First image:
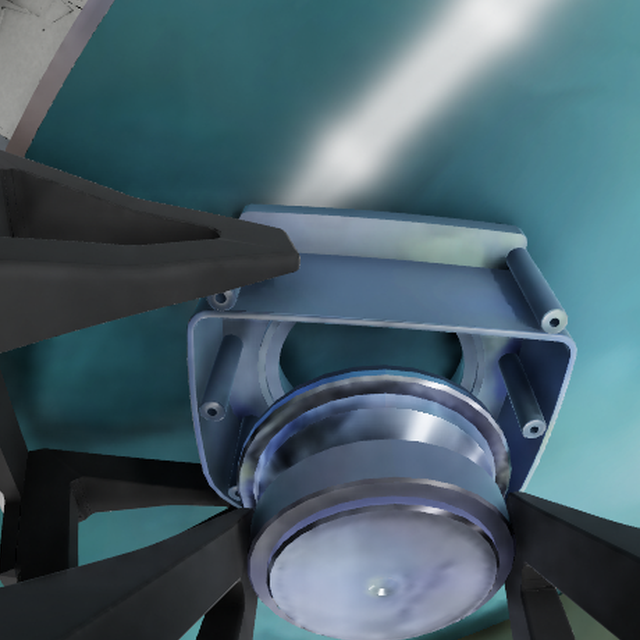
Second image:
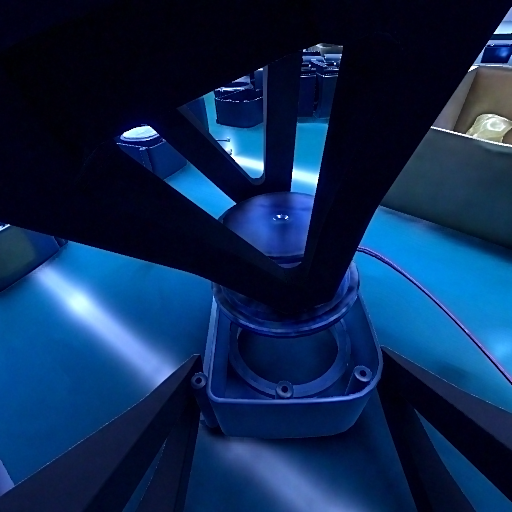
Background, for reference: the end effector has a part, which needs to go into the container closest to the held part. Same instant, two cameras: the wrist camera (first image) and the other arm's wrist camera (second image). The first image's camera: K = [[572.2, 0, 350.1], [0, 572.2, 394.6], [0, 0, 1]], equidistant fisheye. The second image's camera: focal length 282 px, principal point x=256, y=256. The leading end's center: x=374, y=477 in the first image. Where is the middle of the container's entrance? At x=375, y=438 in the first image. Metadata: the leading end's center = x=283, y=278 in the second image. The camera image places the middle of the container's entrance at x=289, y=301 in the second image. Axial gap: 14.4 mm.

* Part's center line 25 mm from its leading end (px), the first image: x=383, y=581
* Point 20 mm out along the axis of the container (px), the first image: x=378, y=508
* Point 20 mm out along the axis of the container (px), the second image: x=291, y=265
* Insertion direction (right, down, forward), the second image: [0.05, 0.76, 0.65]
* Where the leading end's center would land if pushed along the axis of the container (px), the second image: x=283, y=303
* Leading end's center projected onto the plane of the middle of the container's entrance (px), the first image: x=372, y=428
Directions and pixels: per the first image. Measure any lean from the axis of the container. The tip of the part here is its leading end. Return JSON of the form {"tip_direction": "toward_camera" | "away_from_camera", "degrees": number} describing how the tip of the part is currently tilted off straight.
{"tip_direction": "away_from_camera", "degrees": 2}
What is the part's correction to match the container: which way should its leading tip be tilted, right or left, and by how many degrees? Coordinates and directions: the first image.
Right, 2 degrees
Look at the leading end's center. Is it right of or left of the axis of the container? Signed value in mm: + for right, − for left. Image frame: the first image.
-0.5
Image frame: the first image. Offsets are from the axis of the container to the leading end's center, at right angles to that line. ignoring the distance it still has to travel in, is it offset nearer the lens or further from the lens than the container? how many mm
nearer the lens, 2.9 mm
